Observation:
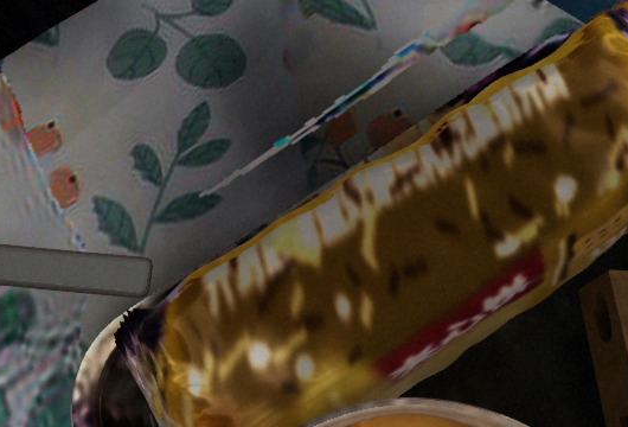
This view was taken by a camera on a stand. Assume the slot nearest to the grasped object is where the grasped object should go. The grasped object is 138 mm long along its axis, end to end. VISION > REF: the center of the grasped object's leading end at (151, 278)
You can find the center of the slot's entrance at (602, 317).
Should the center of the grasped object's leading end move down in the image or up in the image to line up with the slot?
Down
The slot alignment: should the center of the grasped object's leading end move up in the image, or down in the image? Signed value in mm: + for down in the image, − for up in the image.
+5.3
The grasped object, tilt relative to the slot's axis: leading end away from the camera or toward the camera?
Away
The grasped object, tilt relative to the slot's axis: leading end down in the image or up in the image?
Down
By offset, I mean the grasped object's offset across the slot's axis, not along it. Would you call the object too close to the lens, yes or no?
No
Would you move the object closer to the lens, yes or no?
Yes
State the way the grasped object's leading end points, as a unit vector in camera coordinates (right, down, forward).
[0.96, 0.13, 0.25]
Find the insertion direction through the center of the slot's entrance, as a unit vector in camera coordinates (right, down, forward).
[0.98, 0.07, 0.17]
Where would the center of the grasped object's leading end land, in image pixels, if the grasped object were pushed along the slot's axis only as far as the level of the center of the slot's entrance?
(584, 299)
